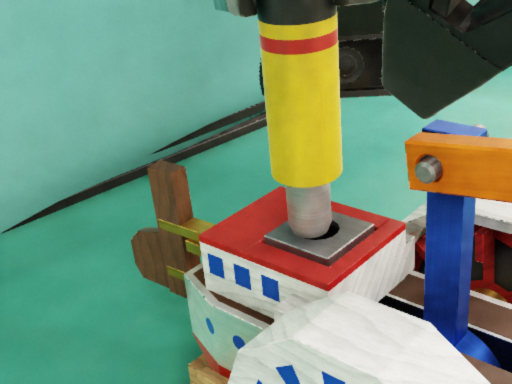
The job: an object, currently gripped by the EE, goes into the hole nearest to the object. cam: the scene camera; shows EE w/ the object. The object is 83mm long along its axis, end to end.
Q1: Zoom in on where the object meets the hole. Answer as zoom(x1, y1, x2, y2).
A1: zoom(180, 40, 400, 260)
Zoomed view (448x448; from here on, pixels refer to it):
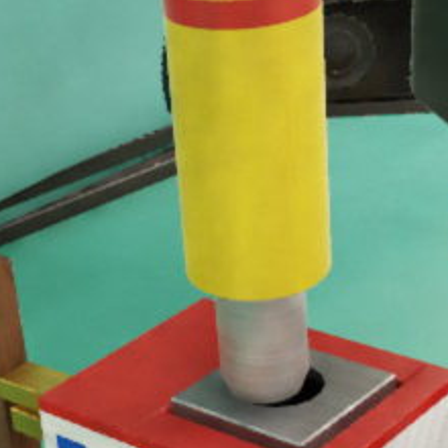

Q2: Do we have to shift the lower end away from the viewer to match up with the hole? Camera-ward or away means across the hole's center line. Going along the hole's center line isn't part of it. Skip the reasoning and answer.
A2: yes

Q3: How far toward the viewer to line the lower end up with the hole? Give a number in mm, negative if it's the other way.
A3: -2.2

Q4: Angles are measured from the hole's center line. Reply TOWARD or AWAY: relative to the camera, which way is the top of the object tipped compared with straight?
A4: TOWARD

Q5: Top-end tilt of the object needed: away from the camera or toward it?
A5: The top end needs tilting 2.6° away from the camera.

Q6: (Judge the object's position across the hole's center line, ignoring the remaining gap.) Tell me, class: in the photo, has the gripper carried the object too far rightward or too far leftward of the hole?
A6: It has carried it too far leftward.

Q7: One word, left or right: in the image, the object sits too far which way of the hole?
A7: left

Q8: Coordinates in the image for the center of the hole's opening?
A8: [278, 384]

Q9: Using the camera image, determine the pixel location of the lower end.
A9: [265, 384]

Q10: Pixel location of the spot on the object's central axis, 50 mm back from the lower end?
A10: [247, 86]

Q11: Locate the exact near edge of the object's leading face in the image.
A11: [266, 405]

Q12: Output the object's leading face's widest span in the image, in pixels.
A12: 80 px

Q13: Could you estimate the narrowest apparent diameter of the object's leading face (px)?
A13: 42 px

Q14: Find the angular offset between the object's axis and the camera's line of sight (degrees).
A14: 58.1 deg

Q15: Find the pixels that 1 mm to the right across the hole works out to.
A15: 6.2

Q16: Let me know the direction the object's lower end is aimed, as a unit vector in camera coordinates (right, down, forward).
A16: [0.09, 0.87, 0.48]

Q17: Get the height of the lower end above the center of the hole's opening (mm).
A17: 1.3 mm

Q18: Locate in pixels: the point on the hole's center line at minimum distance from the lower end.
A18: [278, 376]

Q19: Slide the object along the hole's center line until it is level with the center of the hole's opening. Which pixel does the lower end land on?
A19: [266, 391]
